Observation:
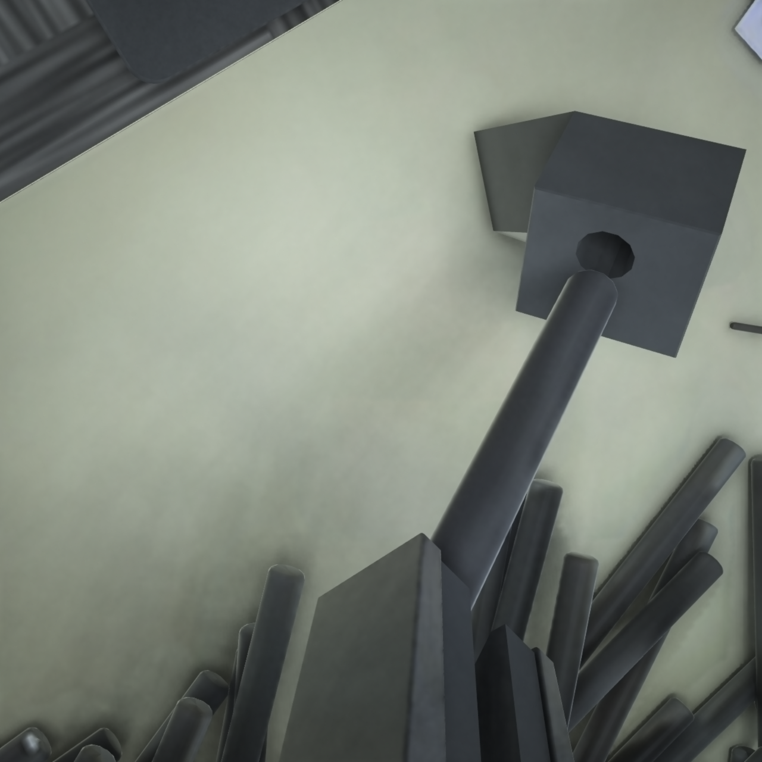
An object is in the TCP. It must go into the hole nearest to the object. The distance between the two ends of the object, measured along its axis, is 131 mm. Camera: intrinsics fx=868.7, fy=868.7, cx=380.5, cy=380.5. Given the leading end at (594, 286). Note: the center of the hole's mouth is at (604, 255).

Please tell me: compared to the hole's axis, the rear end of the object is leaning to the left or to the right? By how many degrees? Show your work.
Leading end at (594, 286)
50 mm back along its center line: (504, 465)
If it were straight, that would be at (520, 464)
The difference has a component of 14.3 px to the left
At about 5.72 px/mm, that's 14.3 / 5.72 = 2.5 mm
Its rear end leans asin(2.5 / 50) = 3° that way, so its leading end points to the right
Answer: Left, 3 deg

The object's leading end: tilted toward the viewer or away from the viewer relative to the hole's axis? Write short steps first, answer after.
Leading end at (594, 286)
50 mm back along its center line: (504, 465)
If it were straight, that would be at (520, 464)
The difference has a component of 6.6 px away from the viewer
At about 3.28 px/mm, that's 6.6 / 3.28 = 2.0 mm
Its rear end leans asin(2.0 / 50) = 2° that way, so its leading end points toward the viewer
Answer: Toward

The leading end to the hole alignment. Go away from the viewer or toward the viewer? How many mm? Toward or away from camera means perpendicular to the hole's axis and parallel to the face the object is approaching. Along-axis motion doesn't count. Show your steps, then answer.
Leading end at (594, 286), hole at (604, 255)
Gap along the axis ≈ 17.6 mm
Pushed straight in, it lands at (614, 237)
Its miss has a component of 20.9 px toward the viewer
Scale that way ≈ 3.53 px/mm
Offset = 20.9 / 3.53 = 5.9 mm
Answer: Away, 5.9 mm

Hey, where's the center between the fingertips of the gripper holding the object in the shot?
(437, 644)
